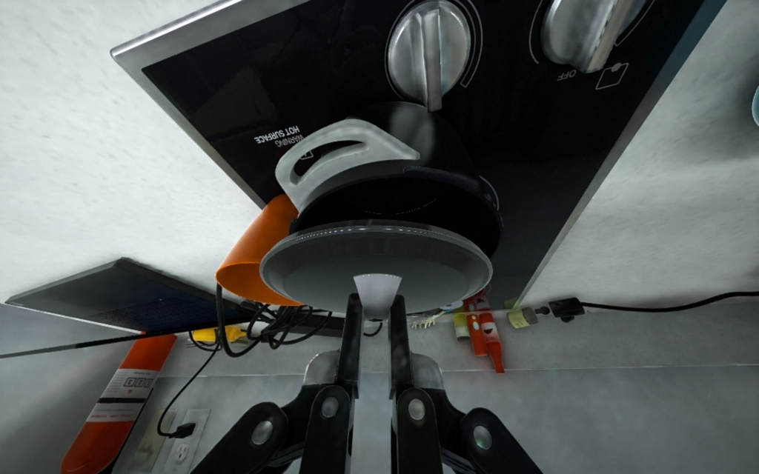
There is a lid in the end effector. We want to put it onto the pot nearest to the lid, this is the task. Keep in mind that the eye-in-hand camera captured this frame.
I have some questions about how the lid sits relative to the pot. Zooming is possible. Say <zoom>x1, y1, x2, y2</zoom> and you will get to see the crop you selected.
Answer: <zoom>180, 0, 650, 470</zoom>
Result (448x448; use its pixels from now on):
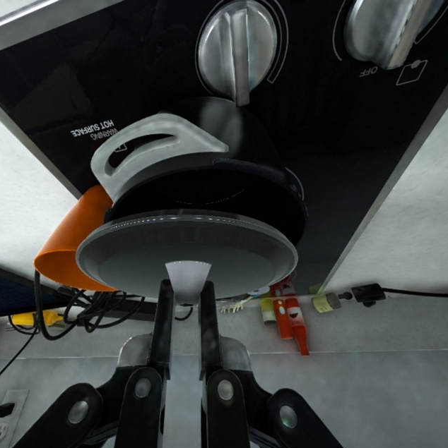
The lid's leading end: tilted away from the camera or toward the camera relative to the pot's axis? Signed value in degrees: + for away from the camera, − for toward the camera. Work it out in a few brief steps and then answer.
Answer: If it were straight, the lid would be seen about 64° from end-on
It's seen about 69° from end-on
Its tail end leans 69 - 64 = 5° away from the camera, so its leading end points toward the camera
So: -5
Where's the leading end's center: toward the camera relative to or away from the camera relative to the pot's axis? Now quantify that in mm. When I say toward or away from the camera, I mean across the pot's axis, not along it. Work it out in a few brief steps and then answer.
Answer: Leading end at [187, 266], pot at [205, 243]
Gap along the axis ≈ 15.0 mm
Pushed straight on, it lands at [187, 244]
Its miss has a component of 0.4 px away from the camera
Scale that way ≈ 0.87 px/mm
Offset = 0.4 / 0.87 = 0.5 mm
So: away, 0.5 mm
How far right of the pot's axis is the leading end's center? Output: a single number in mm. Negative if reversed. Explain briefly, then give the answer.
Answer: Leading end at [187, 266], pot at [205, 243]
Gap along the axis ≈ 15.0 mm
Pushed straight on, it lands at [187, 244]
Its miss has a component of 17.5 px left
Scale that way ≈ 1.65 px/mm
Offset = 17.5 / 1.65 = 10.6 mm
So: -10.6
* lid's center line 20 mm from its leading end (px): [187, 303]
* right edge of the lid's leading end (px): [285, 265]
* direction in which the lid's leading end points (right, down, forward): [0.00, -0.85, 0.53]
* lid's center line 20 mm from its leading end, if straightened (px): [186, 302]
